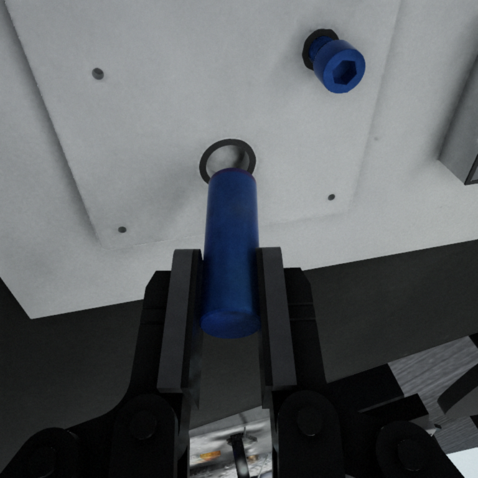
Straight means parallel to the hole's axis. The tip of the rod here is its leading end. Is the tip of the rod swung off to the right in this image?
Yes.

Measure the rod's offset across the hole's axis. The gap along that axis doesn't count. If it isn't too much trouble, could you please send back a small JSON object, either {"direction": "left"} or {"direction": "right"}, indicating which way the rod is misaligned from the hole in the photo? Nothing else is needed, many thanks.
{"direction": "left"}

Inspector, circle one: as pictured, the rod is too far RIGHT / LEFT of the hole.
Left

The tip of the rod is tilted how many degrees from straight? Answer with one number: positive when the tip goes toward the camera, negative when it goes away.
+3°

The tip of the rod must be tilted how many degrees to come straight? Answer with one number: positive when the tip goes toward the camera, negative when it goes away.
-3°

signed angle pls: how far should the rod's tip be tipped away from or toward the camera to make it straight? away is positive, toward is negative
+3°

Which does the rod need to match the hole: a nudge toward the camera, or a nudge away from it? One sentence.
It needs a nudge away from the camera.

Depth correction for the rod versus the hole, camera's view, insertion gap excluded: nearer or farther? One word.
farther

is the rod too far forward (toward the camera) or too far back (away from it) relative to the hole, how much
too far forward, 5 mm
